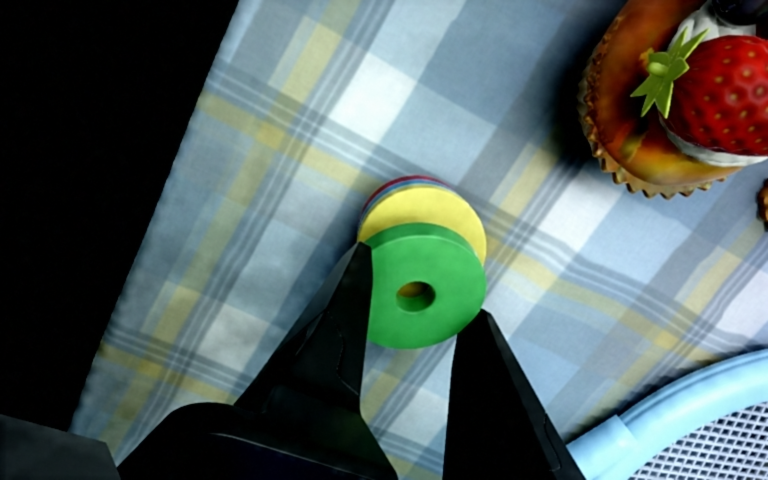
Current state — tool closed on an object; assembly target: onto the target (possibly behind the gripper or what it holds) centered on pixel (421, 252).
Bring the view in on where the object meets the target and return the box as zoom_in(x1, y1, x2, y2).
zoom_in(290, 140, 580, 430)
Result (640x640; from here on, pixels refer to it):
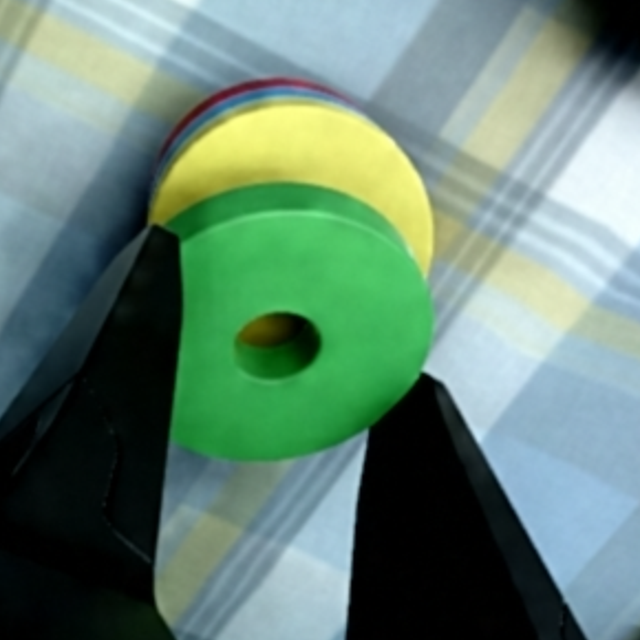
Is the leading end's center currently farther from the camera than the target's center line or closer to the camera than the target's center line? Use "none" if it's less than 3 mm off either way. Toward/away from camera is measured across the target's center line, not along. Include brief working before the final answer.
Leading end at (268, 313), target at (290, 247)
Gap along the axis ≈ 11.5 mm
Pushed straight on, it lands at (261, 283)
Its miss has a component of 26.6 px farther from the camera
Scale that way ≈ 6.11 px/mm
Offset = 26.6 / 6.11 = 4.4 mm
So: farther
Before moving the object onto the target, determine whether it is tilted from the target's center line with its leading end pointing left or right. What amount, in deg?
0 degrees
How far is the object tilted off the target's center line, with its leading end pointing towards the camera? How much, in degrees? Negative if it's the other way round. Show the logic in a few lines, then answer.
Leading end at (268, 313)
10 mm back along its center line: (279, 358)
If it were straight, that would be at (274, 342)
The difference has a component of 17.8 px farther from the camera
At about 6.8 px/mm, that's 17.8 / 6.8 = 2.6 mm
Its back end leans asin(2.6 / 10) = 15° that way, so its leading end points closer to the camera
So: 15
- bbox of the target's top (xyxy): [145, 104, 434, 378]
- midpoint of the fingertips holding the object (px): (271, 319)
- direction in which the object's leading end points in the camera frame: [-0.10, -0.53, 0.84]
